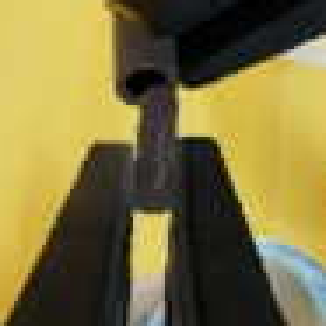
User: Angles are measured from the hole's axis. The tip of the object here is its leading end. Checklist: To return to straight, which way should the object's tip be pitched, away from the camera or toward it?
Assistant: The tip should be pitched 8° away from the camera.
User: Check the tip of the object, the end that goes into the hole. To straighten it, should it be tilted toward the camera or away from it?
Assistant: Away from it
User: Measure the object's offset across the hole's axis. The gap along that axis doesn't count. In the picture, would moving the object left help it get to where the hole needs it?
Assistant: Yes
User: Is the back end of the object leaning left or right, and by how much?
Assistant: Left, 7°
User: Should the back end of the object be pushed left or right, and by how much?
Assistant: Right, 7°
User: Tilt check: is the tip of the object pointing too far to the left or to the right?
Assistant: right
